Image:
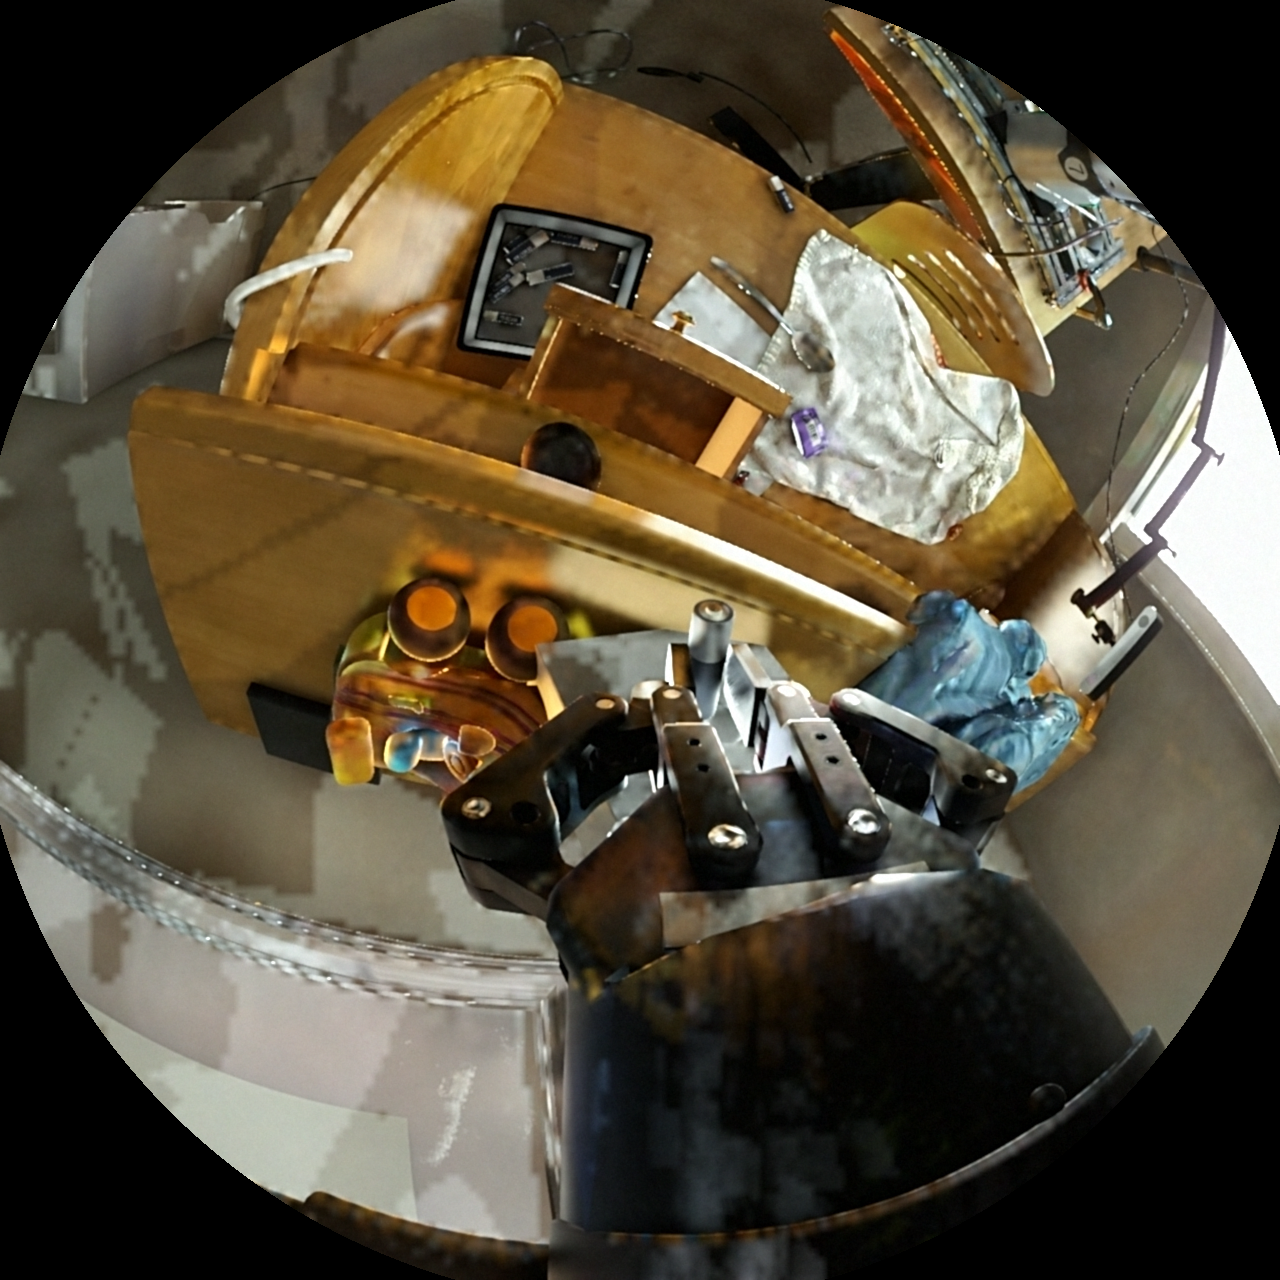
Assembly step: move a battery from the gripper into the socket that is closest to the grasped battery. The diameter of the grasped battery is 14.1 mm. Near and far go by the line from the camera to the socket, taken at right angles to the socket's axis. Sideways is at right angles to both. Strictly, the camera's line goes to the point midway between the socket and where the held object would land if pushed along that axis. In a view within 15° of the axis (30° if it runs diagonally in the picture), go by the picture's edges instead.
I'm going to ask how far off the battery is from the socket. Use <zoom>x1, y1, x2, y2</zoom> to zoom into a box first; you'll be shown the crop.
<zoom>570, 570, 770, 770</zoom>
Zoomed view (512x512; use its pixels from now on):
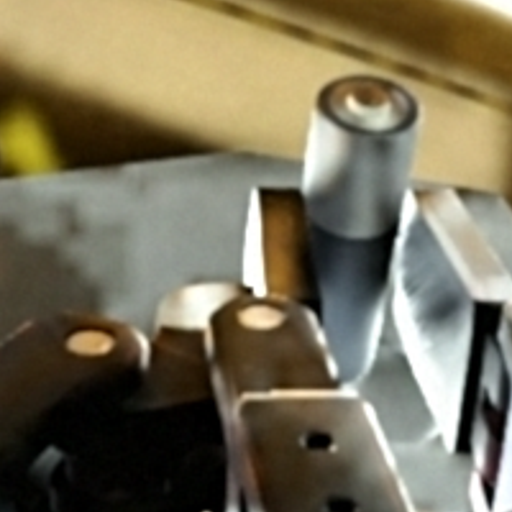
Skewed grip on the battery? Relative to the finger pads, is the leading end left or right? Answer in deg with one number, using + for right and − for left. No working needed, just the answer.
-1
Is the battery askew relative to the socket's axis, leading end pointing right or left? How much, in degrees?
Right, 14 degrees
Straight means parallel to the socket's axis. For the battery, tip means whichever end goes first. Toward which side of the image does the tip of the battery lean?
Right
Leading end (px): [327, 354]
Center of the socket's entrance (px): [391, 393]
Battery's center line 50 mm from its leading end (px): [369, 100]
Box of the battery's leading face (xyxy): [283, 321, 371, 389]
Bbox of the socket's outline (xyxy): [335, 344, 446, 443]
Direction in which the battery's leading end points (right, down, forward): [-0.02, 0.76, 0.65]
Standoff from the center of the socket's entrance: 4 mm
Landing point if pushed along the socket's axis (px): [317, 369]
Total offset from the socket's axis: 13 mm
